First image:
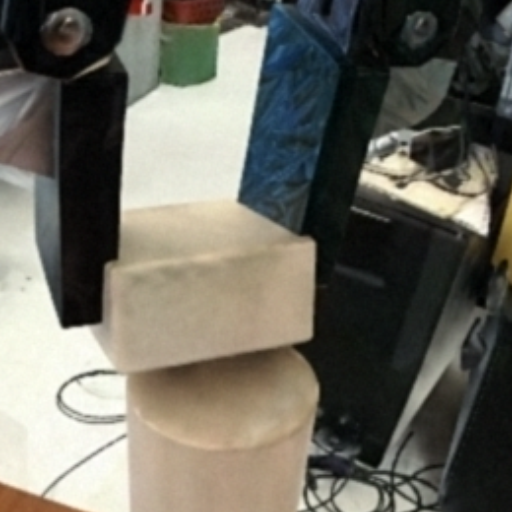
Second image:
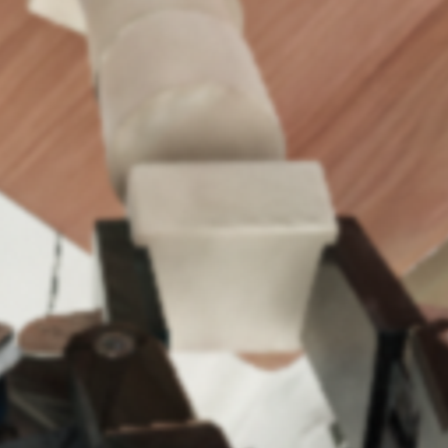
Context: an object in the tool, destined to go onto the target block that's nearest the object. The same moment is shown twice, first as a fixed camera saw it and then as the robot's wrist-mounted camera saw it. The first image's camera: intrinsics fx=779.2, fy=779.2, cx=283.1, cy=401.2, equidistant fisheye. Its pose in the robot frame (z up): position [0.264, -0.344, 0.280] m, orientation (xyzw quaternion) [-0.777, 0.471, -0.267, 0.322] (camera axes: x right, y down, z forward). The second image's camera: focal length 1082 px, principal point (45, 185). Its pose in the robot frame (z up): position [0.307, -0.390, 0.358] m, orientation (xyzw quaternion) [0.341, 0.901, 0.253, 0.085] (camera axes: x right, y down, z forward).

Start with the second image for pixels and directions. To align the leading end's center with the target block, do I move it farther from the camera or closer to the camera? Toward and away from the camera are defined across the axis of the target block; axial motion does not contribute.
closer

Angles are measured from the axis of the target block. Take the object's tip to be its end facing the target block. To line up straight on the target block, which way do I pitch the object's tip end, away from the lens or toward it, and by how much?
Away from the lens, 13°

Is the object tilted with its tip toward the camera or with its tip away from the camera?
It's tilted 13° with its tip toward the camera.

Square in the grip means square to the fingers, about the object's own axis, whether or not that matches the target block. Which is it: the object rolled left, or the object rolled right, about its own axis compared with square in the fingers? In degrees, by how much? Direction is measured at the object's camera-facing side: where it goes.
left, 1 deg

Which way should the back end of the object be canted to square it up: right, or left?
It should be canted right.
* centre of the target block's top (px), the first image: (222, 378)
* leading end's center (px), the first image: (186, 321)
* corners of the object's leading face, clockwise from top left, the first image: (71, 305), (238, 279), (319, 342), (118, 379)
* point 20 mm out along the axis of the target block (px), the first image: (232, 262)
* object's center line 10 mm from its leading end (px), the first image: (184, 258)
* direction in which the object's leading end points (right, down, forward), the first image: [-0.02, 0.89, 0.47]
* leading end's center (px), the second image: (214, 225)
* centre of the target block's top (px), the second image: (197, 163)
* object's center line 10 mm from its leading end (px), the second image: (221, 272)
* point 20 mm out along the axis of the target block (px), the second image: (216, 231)
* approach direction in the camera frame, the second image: [-0.02, -0.51, 0.86]
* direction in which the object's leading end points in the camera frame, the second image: [-0.01, -0.71, 0.70]
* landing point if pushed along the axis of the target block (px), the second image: (209, 210)
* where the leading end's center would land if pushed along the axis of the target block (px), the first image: (185, 346)

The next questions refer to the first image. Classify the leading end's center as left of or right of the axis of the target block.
left

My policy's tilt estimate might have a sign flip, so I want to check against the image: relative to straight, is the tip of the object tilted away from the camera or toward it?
The tip is tilted toward the camera.

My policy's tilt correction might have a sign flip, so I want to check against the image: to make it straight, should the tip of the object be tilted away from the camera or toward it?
The tip should be tilted away from the camera.

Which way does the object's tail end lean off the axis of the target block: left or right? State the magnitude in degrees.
left, 5 deg

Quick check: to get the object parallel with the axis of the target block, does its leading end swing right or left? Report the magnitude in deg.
left, 5 deg
